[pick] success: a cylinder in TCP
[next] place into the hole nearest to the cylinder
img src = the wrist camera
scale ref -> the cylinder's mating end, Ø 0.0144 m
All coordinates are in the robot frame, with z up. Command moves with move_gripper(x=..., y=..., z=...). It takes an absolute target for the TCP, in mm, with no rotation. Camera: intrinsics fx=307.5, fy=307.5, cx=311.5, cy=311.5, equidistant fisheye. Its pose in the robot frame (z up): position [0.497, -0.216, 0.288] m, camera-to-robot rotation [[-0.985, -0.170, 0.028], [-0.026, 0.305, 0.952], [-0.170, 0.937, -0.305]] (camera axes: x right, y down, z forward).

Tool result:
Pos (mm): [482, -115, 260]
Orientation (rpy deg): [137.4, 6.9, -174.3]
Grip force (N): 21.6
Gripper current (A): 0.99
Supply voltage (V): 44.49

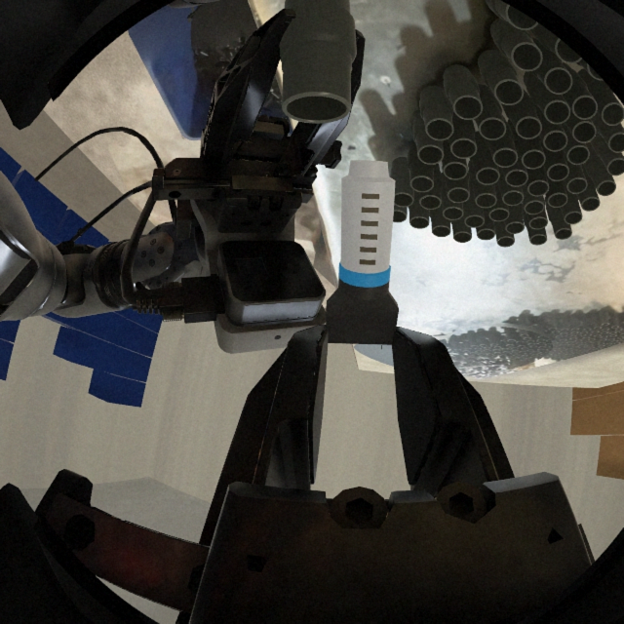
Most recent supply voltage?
44.49 V

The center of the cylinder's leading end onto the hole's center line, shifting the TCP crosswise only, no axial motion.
move_gripper(x=496, y=-107, z=258)
